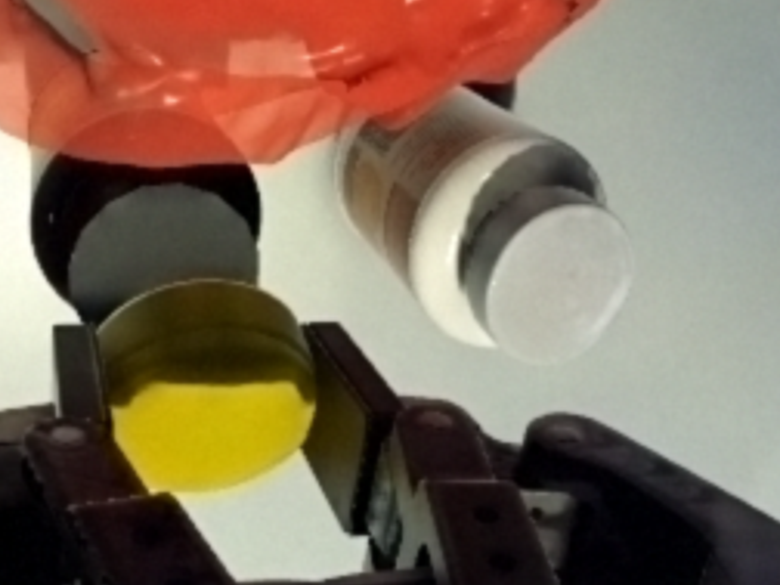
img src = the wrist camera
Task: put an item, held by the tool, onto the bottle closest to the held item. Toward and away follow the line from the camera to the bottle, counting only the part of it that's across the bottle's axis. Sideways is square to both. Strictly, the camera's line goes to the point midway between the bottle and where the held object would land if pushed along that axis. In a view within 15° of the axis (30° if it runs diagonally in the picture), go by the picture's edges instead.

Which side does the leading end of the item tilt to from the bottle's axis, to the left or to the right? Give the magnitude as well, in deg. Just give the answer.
6° right

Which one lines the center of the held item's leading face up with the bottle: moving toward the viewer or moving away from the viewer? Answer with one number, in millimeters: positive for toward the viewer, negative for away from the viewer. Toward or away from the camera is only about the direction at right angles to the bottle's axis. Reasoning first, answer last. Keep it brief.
Leading end at (194, 362), bottle at (165, 277)
Gap along the axis ≈ 12.7 mm
Pushed straight on, it lands at (184, 330)
Its miss has a component of 56.9 px away from the viewer
Scale that way ≈ 4.76 px/mm
Offset = 56.9 / 4.76 = 12.0 mm
Final answer: 12.0

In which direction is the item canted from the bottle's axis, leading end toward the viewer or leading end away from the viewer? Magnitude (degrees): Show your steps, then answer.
Leading end at (194, 362)
10 mm back along its center line: (202, 405)
If it were straight, that would be at (204, 391)
The difference has a component of 14.1 px away from the viewer
At about 4.92 px/mm, that's 14.1 / 4.92 = 2.9 mm
Its back end leans asin(2.9 / 10) = 17° that way, so its leading end points toward the viewer
Final answer: 17° toward

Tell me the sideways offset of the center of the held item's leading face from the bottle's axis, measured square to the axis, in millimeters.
11.9

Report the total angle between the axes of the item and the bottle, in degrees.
18
